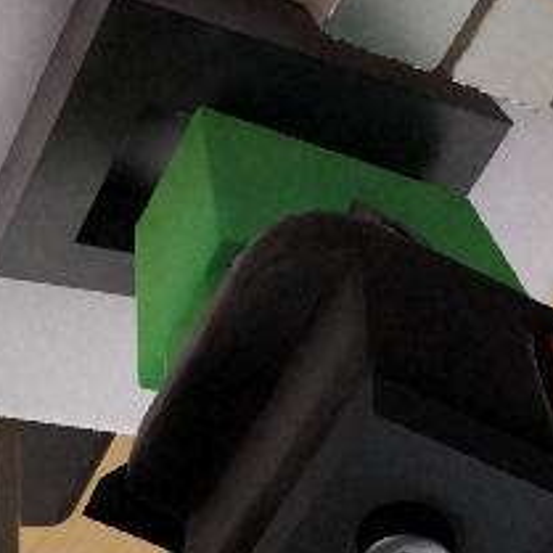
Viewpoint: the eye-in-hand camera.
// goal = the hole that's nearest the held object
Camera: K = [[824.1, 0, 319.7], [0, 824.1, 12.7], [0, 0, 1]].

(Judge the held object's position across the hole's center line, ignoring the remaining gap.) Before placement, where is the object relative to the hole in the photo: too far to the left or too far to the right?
It's too far to the right.
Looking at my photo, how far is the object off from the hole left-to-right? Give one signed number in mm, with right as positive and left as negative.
+8.7 mm
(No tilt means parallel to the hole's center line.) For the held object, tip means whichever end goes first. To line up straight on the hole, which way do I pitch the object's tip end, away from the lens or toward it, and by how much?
Toward the lens, 4.9°
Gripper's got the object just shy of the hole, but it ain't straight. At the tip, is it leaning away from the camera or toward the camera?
Away
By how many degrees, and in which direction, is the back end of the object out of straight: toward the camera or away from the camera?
4.9°, toward the camera
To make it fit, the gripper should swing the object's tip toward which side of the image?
Left
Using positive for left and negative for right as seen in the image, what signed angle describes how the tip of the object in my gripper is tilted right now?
-4.4°
